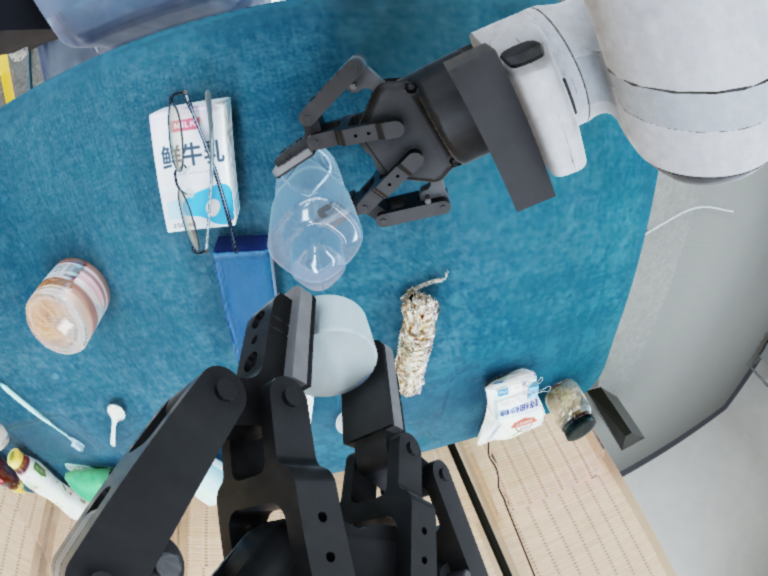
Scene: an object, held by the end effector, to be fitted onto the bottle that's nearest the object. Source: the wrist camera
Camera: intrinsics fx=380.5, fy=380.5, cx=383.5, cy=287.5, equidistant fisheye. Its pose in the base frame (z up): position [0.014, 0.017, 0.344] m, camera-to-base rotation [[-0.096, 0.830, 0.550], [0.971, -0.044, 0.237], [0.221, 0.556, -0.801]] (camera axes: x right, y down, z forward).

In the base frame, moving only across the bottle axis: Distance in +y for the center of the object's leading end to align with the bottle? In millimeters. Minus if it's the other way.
2.9
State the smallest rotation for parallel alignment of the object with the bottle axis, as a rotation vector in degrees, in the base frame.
[1, -1, 0]
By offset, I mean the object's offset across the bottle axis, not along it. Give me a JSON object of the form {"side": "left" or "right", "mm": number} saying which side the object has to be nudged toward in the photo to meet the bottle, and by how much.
{"side": "right", "mm": 2.0}
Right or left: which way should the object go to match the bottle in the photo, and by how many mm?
Right, 2.0 mm
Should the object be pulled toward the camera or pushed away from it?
pushed
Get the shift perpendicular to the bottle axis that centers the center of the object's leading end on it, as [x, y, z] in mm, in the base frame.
[7.2, 2.9, 0.0]
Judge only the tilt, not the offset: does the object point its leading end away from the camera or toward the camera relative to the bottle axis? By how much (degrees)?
toward, 1°
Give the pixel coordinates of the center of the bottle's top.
[318, 268]
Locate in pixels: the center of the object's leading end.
[323, 331]
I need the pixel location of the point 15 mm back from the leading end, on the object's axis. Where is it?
[328, 359]
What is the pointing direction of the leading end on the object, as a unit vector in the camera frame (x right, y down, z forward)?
[-0.24, -0.57, 0.79]
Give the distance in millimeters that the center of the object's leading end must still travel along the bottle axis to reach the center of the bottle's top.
58.0 mm
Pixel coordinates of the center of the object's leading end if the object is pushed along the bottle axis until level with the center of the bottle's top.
[313, 256]
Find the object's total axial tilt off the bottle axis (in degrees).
1°
